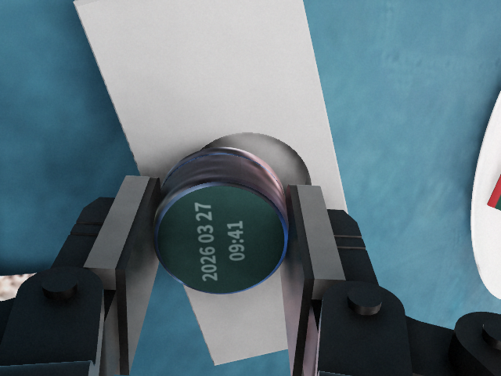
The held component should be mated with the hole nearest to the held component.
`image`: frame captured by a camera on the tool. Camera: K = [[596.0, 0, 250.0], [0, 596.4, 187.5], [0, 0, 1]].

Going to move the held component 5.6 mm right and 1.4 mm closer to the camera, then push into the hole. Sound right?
Yes. It's already straight, so go ahead.

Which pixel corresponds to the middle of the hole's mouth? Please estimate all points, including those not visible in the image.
(246, 193)

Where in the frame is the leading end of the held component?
(222, 204)

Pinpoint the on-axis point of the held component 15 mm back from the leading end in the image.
(221, 240)

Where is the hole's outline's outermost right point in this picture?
(311, 191)

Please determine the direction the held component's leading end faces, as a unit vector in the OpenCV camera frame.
[-0.03, -0.47, 0.88]

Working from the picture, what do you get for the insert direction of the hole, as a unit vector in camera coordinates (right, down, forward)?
[-0.04, -0.46, 0.89]

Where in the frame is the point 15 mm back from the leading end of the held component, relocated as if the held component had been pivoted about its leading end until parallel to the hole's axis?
(222, 239)

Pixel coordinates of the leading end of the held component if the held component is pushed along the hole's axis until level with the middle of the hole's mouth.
(222, 199)
